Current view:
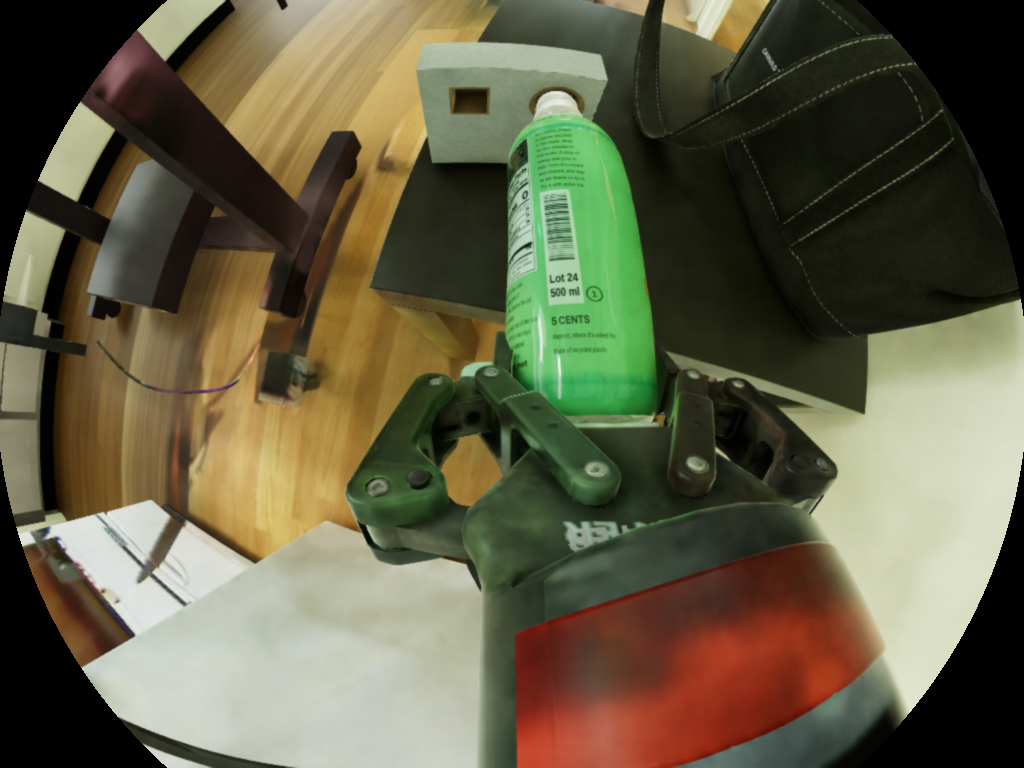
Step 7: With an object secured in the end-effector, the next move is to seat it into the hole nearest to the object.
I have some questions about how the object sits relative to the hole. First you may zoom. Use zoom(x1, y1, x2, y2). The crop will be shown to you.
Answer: zoom(410, 0, 680, 270)
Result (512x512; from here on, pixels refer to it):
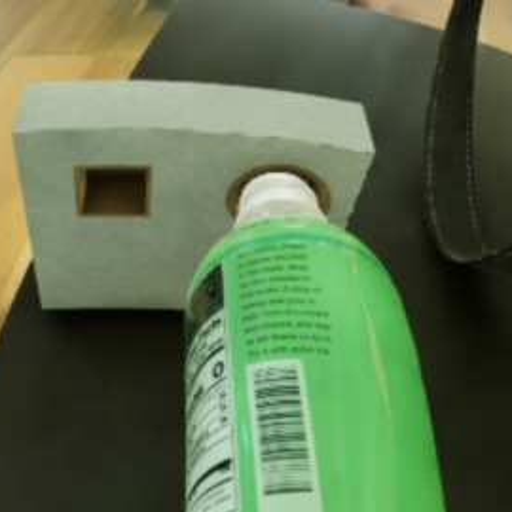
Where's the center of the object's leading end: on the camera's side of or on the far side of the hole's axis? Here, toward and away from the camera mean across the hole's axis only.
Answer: Camera's side
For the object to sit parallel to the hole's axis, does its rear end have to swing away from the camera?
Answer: Yes
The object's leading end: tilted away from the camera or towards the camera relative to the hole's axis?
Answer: Away
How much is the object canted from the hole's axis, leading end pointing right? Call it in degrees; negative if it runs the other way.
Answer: -1
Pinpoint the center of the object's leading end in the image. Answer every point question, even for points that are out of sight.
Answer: [276, 198]
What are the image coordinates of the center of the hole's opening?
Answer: [278, 201]
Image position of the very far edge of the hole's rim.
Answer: [281, 231]
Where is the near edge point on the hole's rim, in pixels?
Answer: [275, 169]
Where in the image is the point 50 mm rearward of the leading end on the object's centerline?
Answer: [288, 287]
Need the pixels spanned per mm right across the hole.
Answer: 2.6
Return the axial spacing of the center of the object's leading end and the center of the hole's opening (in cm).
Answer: 1.82 cm
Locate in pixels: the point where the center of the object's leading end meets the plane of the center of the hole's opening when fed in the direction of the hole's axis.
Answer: [273, 169]
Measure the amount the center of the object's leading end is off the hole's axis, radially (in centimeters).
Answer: 1.77 cm
